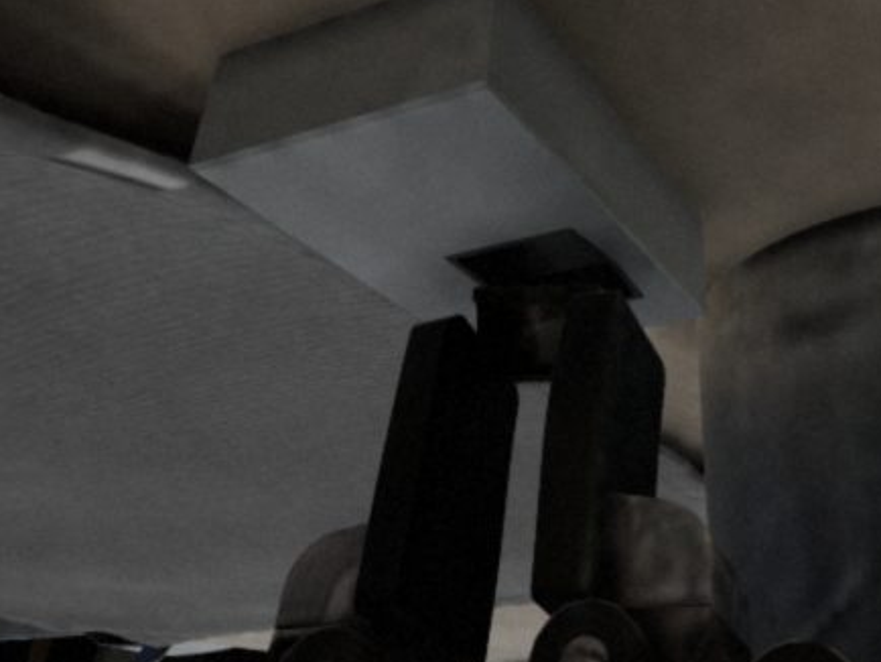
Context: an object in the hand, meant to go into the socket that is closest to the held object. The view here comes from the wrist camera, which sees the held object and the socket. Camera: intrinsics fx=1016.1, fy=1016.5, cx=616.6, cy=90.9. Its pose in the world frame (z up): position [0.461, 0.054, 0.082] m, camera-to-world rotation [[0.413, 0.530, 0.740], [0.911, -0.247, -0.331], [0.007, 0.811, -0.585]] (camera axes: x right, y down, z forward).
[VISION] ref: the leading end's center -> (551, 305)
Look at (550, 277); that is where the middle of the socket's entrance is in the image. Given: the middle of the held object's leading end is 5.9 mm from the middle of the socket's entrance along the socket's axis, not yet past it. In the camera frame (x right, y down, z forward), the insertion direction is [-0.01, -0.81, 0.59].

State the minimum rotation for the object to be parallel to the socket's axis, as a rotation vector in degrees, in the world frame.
[-4, -8, 0]
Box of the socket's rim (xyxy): [453, 231, 640, 317]
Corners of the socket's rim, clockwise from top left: (453, 259), (574, 231), (640, 295), (529, 317)
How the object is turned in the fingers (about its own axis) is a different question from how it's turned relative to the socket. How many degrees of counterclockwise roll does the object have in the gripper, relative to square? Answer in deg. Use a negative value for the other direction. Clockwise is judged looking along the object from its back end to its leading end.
-15
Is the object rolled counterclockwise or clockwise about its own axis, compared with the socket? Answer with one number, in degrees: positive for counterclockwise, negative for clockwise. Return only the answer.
-19
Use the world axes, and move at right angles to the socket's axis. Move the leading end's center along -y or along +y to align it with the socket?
-y
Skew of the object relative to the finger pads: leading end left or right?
Right
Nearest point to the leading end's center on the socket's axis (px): (549, 316)
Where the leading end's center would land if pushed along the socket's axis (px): (552, 267)
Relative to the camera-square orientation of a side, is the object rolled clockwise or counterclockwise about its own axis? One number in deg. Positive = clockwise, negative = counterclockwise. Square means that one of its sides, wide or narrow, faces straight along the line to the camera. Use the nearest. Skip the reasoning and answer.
-9
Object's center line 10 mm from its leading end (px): (548, 379)
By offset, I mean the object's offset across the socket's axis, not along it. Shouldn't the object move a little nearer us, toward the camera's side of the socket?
No
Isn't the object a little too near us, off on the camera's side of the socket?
Yes
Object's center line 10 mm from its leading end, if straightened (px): (548, 376)
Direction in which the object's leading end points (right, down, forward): [0.01, -0.89, 0.45]
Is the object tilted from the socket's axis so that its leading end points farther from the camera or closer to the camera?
Closer
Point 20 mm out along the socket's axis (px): (546, 416)
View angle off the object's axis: 75°
